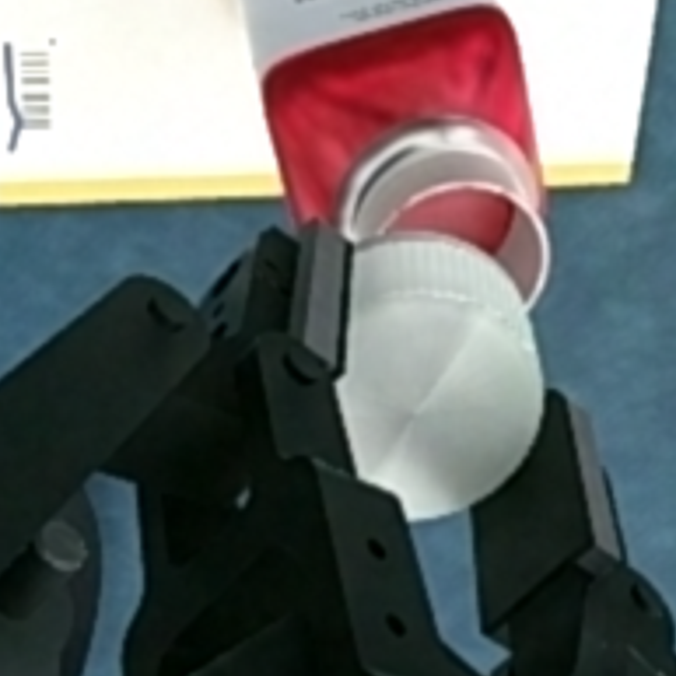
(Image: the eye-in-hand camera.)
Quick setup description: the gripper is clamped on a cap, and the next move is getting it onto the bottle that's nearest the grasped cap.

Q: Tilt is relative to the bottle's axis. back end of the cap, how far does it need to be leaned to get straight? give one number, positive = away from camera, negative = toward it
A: +5.0°
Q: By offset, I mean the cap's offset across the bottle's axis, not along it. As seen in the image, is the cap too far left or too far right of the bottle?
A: Too far left
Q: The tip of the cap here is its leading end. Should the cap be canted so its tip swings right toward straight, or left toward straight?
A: Left
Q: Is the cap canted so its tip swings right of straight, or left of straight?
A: Right
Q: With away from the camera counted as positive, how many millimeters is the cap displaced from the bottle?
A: -5 mm
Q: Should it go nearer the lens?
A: No
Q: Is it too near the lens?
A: Yes
